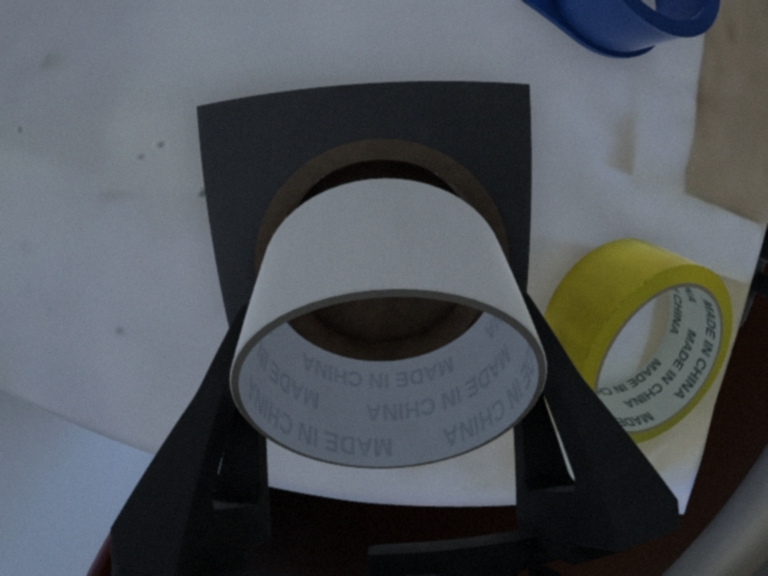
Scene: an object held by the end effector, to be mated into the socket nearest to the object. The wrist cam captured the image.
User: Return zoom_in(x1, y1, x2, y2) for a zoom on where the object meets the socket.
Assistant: zoom_in(200, 90, 590, 480)
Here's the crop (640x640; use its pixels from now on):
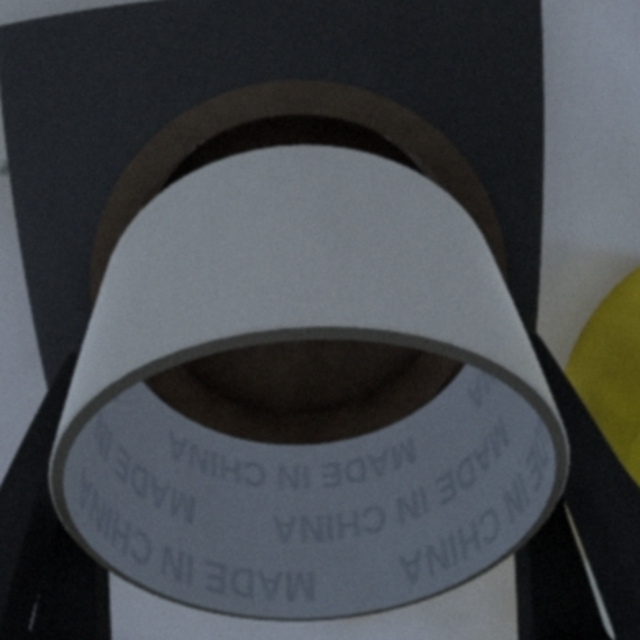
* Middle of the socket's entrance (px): x=299, y=298
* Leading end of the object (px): x=301, y=327
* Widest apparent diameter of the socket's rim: 356 px
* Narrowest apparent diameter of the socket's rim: 339 px
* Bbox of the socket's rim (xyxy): [120, 115, 477, 454]
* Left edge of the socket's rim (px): x=122, y=312
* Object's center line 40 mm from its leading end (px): x=310, y=494
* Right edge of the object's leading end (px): x=495, y=315
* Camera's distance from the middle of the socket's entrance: 14.7 cm
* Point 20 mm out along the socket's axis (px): x=301, y=329
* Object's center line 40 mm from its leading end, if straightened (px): x=308, y=423
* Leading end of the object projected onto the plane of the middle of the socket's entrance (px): x=299, y=301

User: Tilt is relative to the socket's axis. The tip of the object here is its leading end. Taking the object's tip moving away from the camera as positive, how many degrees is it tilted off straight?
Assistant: -21°

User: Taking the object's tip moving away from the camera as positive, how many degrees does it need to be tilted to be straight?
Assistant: 21°
